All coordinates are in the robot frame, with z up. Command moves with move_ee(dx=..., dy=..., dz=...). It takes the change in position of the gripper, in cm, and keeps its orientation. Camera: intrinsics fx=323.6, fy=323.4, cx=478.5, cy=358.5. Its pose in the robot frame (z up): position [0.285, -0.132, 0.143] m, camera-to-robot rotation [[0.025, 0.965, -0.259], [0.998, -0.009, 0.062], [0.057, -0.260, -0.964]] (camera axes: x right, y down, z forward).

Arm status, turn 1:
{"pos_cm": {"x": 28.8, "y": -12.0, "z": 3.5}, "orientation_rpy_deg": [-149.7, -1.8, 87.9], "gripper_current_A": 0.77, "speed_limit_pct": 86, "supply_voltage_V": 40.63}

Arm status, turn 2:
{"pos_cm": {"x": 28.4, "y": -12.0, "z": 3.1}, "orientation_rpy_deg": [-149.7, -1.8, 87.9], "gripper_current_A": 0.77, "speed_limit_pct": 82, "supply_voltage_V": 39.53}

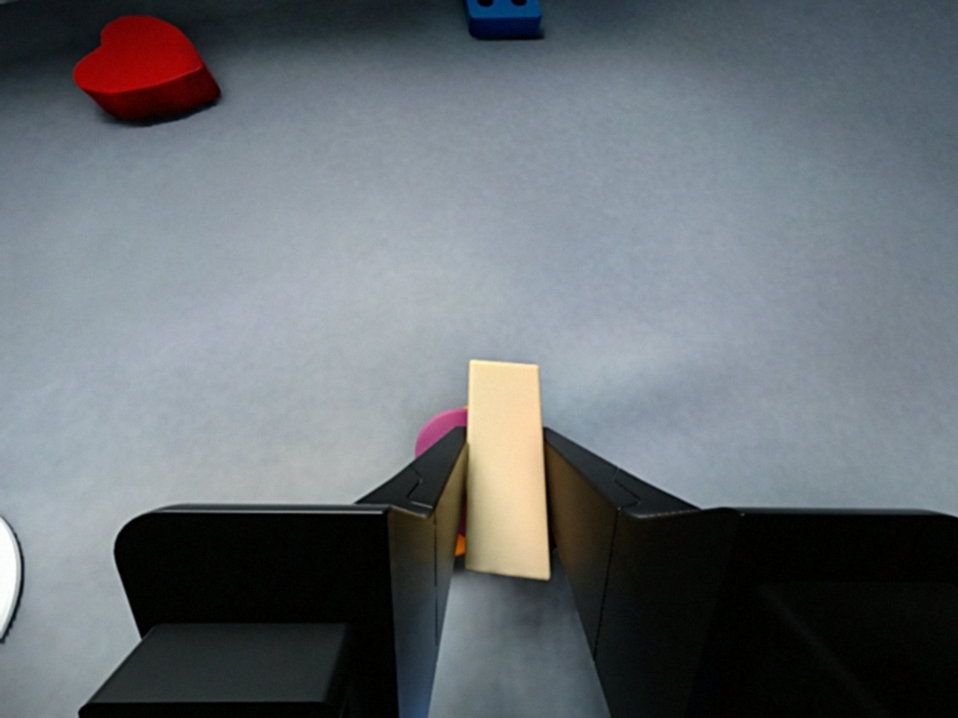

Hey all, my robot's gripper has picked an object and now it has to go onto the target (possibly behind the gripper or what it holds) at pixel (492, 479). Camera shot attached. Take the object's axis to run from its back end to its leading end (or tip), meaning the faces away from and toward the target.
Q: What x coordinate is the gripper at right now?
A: 28.4 cm
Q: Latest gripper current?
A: 0.77 A
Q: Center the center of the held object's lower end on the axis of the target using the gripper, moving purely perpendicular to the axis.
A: move_ee(dx=0.7, dy=-0.2, dz=0.0)
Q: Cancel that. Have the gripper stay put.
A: move_ee(dx=0.0, dy=0.0, dz=0.0)
